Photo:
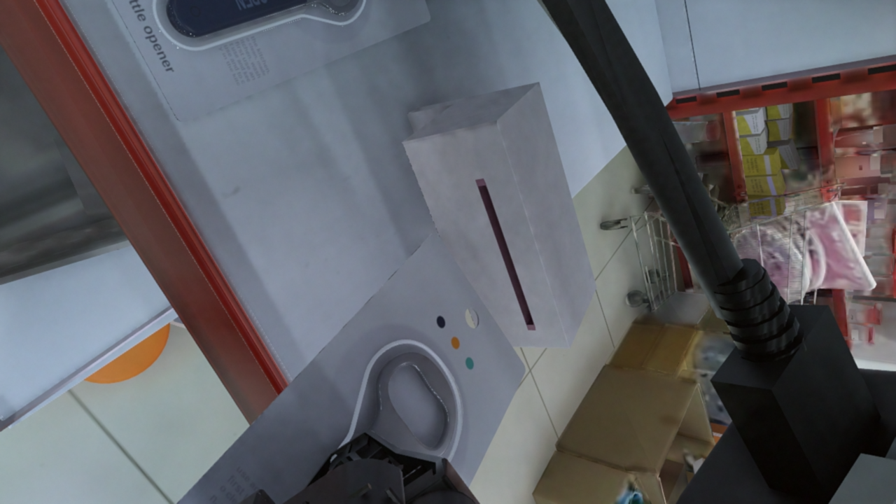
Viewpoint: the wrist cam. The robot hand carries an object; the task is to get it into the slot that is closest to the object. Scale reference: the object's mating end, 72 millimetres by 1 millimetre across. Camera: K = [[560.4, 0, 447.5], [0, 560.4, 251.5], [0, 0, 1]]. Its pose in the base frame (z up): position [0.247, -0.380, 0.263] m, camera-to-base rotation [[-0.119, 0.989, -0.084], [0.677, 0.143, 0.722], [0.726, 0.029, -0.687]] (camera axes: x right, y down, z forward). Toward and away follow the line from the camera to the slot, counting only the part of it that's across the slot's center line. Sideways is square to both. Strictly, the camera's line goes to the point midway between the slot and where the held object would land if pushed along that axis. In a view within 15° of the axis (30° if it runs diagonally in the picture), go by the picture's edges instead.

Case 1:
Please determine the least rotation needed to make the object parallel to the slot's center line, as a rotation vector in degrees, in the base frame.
[1, 1, 1]
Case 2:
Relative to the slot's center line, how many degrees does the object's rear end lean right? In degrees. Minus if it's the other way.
0
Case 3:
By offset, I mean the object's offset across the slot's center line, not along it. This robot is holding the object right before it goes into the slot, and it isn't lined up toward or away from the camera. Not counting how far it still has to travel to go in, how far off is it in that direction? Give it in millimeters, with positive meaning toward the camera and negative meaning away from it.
+2.1 mm
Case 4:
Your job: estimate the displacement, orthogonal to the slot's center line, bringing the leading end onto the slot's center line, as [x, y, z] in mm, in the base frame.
[0.6, -0.1, -2.5]
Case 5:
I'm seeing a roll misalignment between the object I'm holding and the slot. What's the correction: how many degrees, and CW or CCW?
15° CW
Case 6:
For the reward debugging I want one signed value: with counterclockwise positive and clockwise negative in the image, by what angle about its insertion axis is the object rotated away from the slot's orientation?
15°
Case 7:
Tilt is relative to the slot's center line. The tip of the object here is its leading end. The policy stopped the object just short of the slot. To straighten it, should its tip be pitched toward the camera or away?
Its tip should be pitched toward the camera.
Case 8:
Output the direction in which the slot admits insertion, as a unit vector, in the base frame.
[-0.62, 0.76, -0.20]
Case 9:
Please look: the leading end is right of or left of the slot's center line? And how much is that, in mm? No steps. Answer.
right, 1.5 mm
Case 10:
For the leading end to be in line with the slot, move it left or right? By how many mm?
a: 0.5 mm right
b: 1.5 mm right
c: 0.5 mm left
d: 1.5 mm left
d
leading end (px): [482, 302]
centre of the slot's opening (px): [507, 259]
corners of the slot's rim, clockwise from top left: [477, 186], [486, 185], [534, 325], [526, 325]
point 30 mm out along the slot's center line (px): [481, 296]
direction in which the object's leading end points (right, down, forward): [0.42, -0.50, 0.76]
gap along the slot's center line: 34.7 mm
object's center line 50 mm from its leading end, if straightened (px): [424, 386]
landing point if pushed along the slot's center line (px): [512, 258]
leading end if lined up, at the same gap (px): [477, 303]
